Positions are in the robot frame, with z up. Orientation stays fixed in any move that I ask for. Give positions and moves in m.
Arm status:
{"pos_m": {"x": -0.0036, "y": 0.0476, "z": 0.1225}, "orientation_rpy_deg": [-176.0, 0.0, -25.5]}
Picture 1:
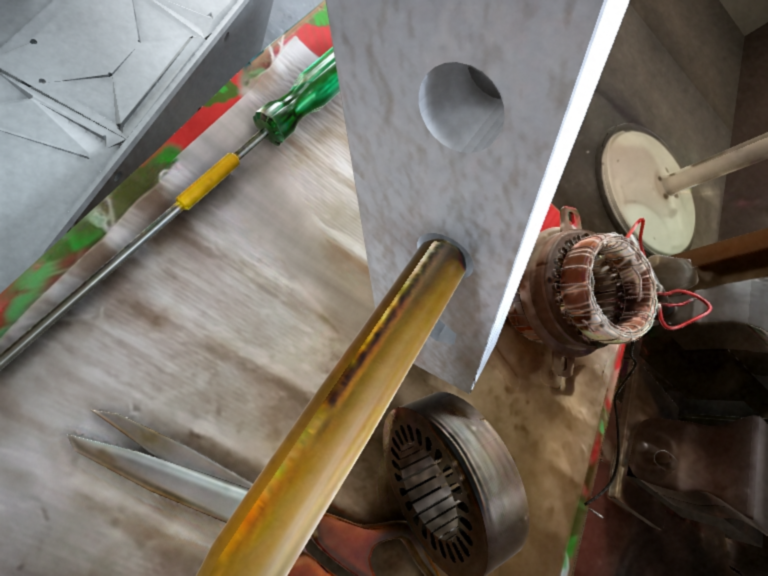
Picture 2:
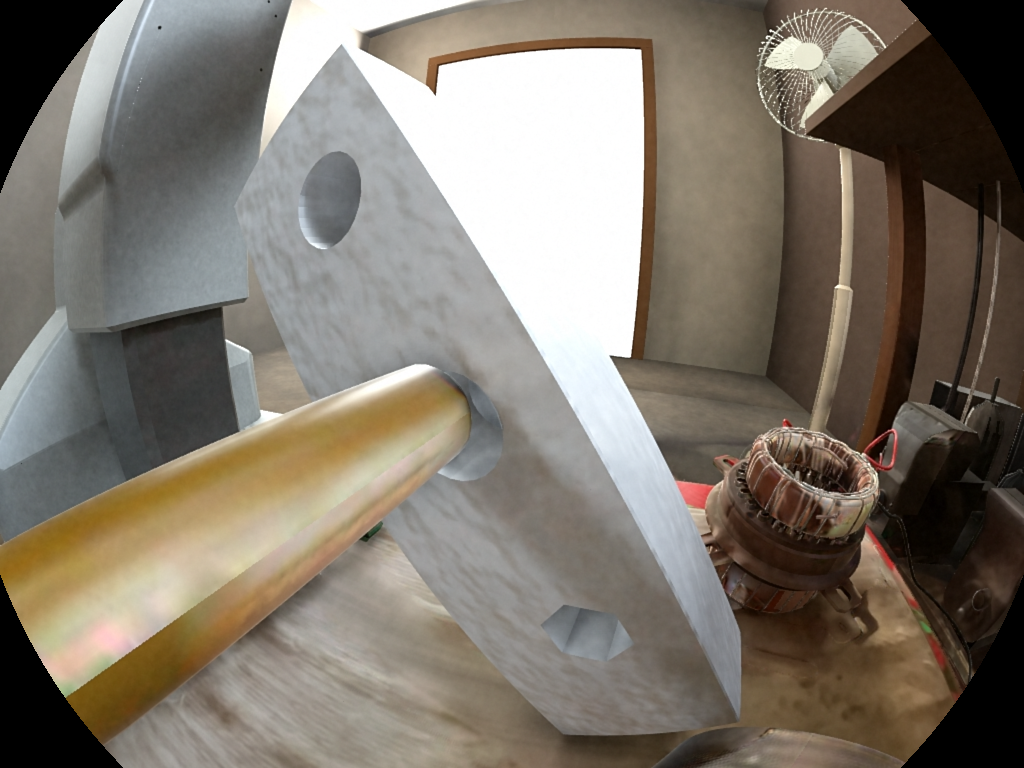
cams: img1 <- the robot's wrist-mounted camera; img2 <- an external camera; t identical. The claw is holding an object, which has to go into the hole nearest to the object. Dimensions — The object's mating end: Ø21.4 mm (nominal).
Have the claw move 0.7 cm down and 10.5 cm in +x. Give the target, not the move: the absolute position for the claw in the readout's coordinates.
{"x": 0.1014, "y": 0.0476, "z": 0.1155}

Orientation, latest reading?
[-176.0, 0.0, -25.5]
